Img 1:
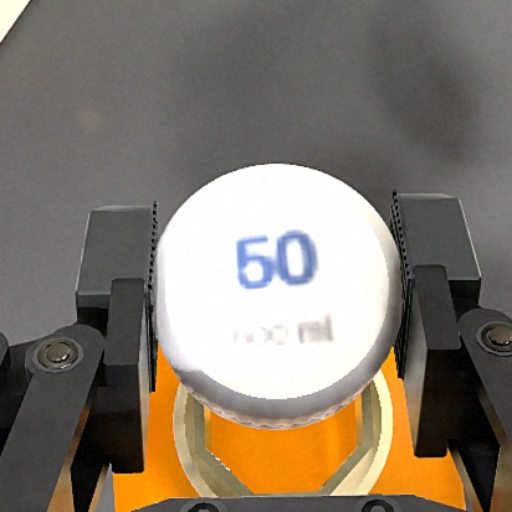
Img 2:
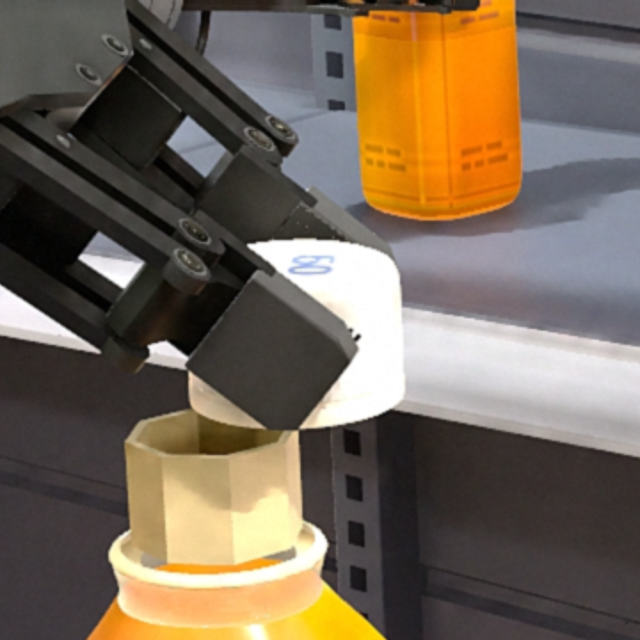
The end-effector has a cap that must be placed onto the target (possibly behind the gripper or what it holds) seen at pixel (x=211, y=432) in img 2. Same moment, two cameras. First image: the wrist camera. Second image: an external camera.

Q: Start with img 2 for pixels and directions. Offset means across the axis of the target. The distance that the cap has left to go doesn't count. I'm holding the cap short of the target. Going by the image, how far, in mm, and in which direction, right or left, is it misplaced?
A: 13.1 mm, right
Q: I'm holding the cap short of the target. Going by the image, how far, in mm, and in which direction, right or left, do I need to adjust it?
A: 13.1 mm, left
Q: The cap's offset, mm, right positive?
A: 13.1 mm
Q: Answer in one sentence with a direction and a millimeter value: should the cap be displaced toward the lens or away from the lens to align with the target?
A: It should be displaced 2.2 mm away from the lens.
